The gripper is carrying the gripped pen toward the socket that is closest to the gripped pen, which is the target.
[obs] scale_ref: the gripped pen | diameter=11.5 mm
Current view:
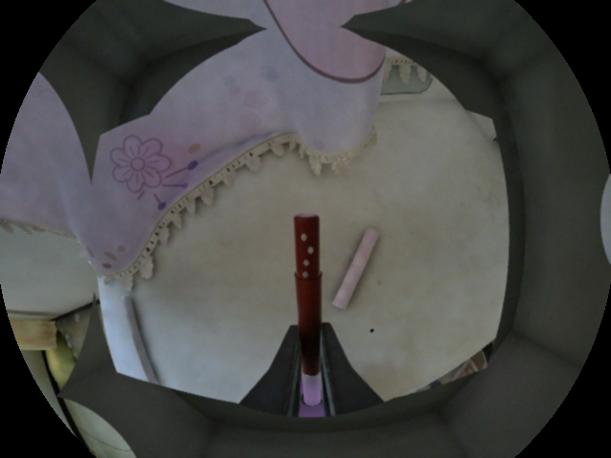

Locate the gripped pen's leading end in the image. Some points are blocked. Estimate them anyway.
(312, 399)

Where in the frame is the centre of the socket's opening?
(312, 397)

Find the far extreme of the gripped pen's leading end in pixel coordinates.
(311, 393)

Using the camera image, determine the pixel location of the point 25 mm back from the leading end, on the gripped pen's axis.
(311, 382)

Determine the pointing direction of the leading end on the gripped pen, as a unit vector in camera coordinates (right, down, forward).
[0.03, 0.96, 0.29]

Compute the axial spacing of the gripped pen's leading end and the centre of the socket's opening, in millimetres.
0

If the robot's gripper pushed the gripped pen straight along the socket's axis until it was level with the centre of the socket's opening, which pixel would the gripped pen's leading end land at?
(312, 399)

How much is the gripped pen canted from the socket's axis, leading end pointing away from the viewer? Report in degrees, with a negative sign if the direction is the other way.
-1

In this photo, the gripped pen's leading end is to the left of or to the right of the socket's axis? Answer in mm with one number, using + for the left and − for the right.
0

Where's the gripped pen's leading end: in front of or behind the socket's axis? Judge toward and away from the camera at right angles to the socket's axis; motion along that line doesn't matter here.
in front

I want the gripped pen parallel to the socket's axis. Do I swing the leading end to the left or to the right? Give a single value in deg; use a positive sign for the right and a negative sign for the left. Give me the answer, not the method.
+1
